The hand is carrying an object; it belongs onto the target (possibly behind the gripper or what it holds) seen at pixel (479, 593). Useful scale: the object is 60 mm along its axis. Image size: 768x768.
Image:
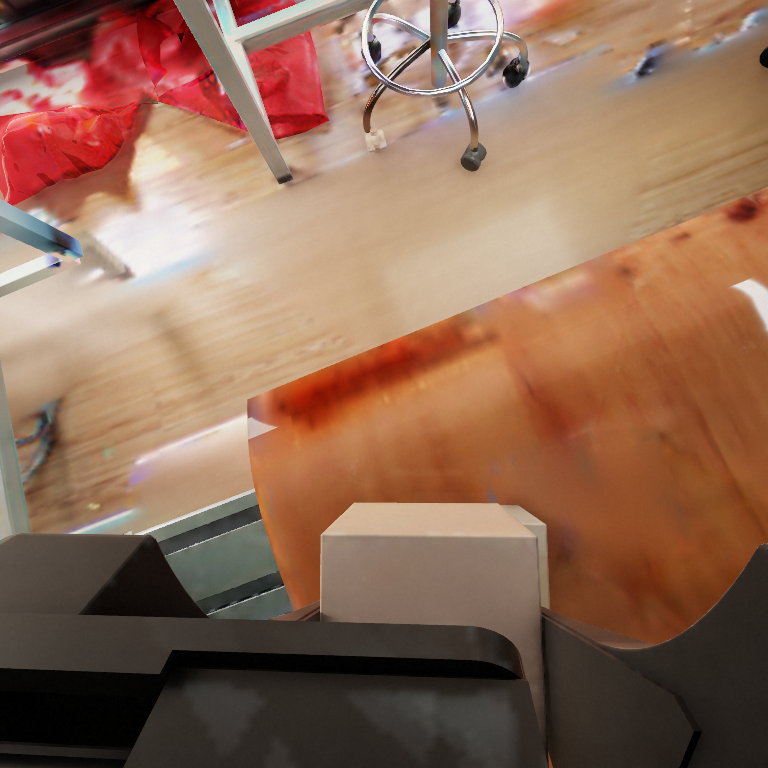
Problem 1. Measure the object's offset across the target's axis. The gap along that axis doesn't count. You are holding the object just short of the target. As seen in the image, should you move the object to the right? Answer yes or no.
Yes

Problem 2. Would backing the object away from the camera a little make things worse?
No
